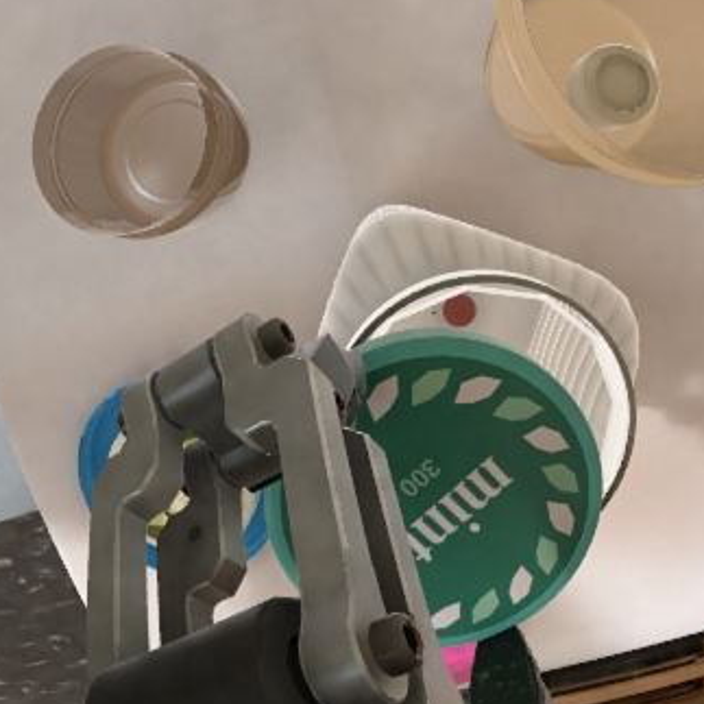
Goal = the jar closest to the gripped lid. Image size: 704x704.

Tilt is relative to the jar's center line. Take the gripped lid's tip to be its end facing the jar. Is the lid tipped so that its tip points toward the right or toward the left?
Its tip points toward the left.

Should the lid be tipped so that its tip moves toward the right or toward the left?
Its tip should move toward the right.

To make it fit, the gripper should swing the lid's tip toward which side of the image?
Right

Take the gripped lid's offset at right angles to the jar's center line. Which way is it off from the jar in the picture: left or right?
Left

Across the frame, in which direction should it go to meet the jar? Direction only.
right

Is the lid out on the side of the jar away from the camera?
Yes

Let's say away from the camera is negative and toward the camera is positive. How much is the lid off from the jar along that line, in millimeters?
-10 mm
